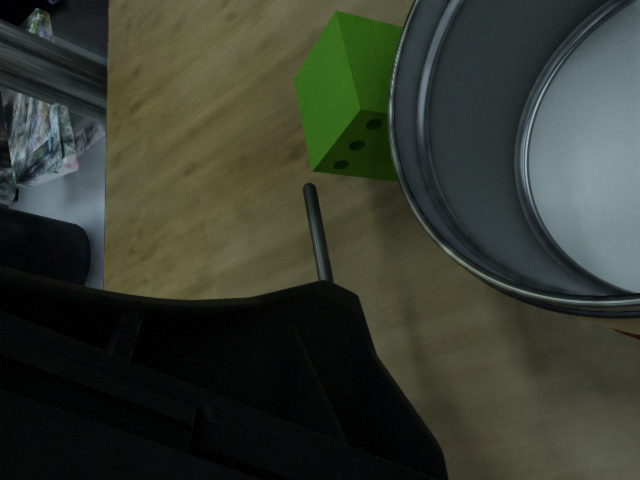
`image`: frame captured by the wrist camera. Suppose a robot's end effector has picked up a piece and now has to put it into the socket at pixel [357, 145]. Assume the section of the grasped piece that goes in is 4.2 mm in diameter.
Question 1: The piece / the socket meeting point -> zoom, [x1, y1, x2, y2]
[200, 100, 410, 310]
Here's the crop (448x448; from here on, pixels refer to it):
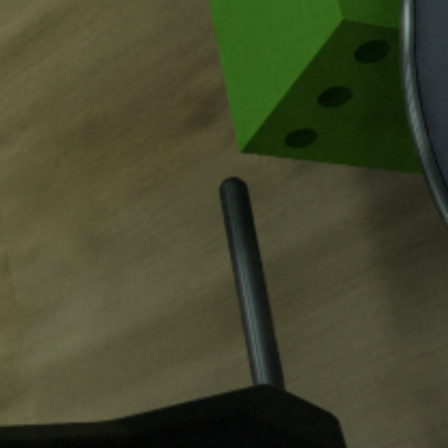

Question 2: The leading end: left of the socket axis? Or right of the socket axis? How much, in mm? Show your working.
Leading end at [231, 182], socket at [335, 97]
Gap along the axis ≈ 15.5 mm
Pushed straight in, it lands at [215, 96]
Its miss has a component of 117.2 px left
Scale that way ≈ 6.55 px/mm
Offset = 117.2 / 6.55 = 17.9 mm
=> 17.9 mm left

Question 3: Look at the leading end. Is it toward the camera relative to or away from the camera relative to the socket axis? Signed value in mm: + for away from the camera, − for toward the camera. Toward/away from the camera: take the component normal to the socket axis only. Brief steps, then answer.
Leading end at [231, 182], socket at [335, 97]
Gap along the axis ≈ 15.5 mm
Pushed straight in, it lands at [215, 96]
Its miss has a component of 27.4 px toward the camera
Scale that way ≈ 3.69 px/mm
Offset = 27.4 / 3.69 = 7.4 mm
=> -7.4

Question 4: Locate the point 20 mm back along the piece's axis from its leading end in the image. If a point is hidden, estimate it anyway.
[254, 304]

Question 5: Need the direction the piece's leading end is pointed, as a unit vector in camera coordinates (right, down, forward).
[-0.16, -0.89, 0.43]

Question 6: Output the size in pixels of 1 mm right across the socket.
6.5

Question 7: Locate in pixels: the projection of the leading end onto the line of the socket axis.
[355, 181]

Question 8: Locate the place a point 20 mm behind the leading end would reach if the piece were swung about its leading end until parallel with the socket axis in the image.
[255, 303]

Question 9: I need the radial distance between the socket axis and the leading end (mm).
19.4

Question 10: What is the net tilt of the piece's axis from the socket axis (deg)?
1
